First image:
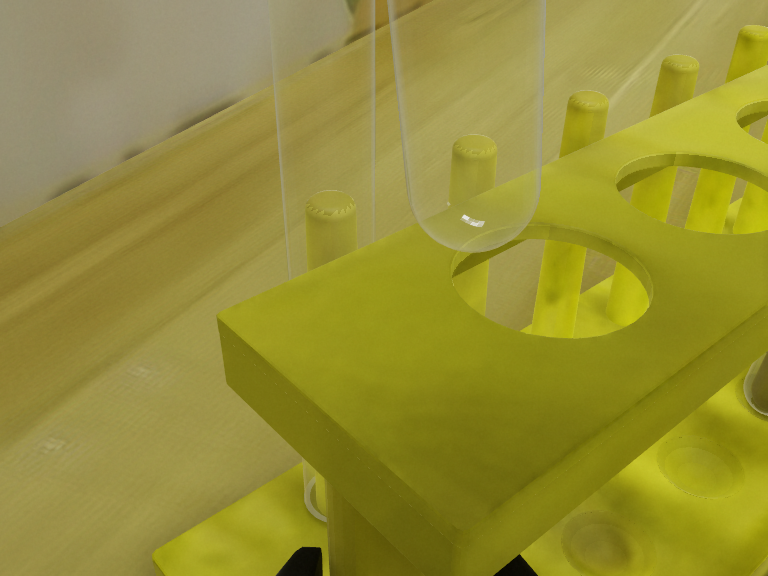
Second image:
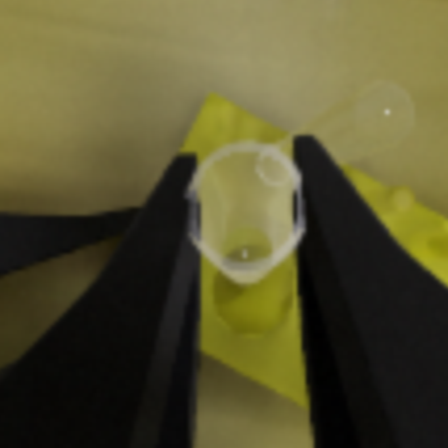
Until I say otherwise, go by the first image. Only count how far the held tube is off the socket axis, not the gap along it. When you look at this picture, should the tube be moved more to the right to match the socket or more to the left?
right
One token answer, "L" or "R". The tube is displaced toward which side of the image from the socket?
L
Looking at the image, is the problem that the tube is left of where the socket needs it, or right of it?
It's left of it.
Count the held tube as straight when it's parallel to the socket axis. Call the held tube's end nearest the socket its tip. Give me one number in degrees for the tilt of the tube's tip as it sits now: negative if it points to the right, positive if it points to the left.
-4.6°
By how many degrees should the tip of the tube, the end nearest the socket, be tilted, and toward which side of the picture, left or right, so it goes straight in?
4.6° to the left
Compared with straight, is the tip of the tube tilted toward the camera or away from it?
The tip is tilted 7.0° away from the camera.
